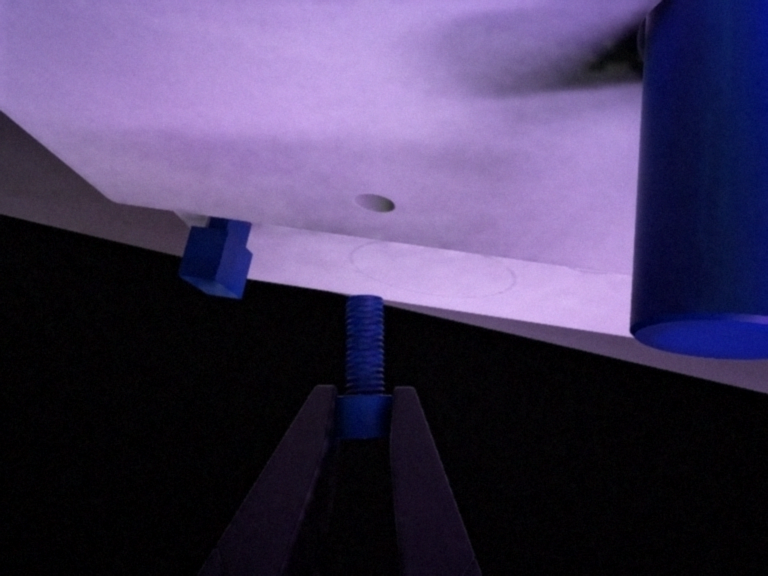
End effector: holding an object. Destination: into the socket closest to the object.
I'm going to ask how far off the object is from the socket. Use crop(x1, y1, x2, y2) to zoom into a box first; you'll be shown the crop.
crop(120, 150, 520, 550)
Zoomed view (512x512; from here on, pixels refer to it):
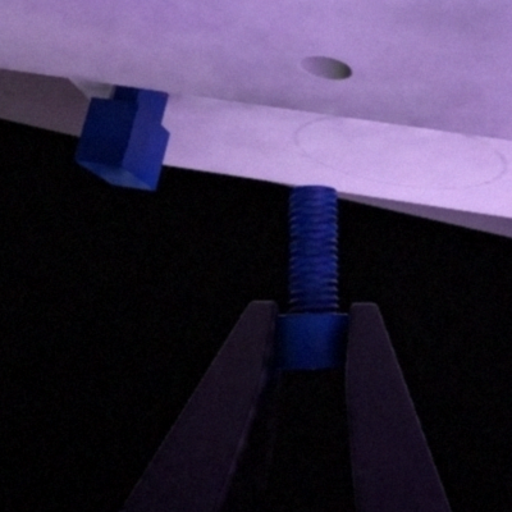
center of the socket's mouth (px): (325,69)
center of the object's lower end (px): (313,191)
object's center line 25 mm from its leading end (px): (315,347)
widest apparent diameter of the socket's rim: 52 px
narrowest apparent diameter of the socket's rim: 21 px
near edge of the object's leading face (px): (314,184)
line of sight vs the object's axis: 76.1°
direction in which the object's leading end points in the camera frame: [-0.02, -0.97, 0.26]
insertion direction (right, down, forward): [0.17, -0.95, 0.27]
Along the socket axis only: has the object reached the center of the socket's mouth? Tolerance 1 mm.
no
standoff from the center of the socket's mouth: 21.7 mm
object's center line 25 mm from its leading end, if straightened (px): (284,344)
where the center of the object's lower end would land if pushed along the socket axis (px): (335,71)
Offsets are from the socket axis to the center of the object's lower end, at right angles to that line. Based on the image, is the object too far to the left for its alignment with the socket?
No
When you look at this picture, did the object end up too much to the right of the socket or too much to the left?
right
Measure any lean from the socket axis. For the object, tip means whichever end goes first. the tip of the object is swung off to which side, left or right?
left
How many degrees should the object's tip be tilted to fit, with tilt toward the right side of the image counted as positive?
11.1°
